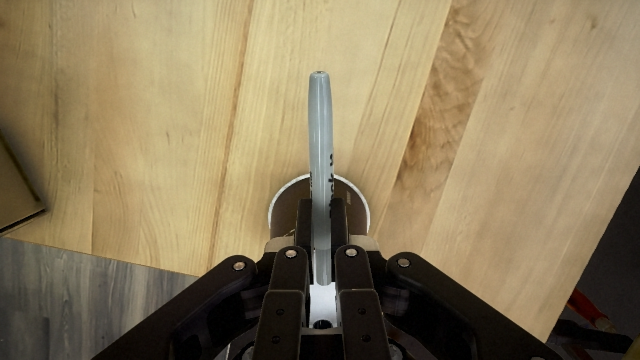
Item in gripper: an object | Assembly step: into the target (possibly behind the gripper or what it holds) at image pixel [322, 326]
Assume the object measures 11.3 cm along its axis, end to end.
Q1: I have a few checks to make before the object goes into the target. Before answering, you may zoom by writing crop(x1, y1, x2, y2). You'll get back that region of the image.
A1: crop(260, 220, 400, 360)
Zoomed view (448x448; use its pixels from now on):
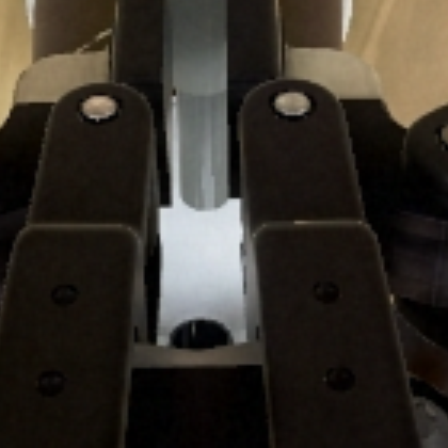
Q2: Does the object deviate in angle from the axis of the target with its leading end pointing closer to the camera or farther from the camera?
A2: Farther
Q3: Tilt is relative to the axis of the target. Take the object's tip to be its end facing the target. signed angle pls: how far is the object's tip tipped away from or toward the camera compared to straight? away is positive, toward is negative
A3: +11°
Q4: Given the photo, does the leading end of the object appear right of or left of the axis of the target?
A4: Right
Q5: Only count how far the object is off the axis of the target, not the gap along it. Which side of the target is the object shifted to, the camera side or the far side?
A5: The camera side, 4.3 mm.
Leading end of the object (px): (205, 191)
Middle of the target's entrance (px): (200, 340)
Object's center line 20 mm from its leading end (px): (203, 102)
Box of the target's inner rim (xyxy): [173, 321, 227, 360]
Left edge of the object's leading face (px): (179, 192)
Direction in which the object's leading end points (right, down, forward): [0.02, 0.87, 0.49]
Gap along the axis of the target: 35.2 mm
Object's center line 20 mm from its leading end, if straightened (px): (201, 89)
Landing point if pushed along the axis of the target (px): (211, 356)
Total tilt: 11°
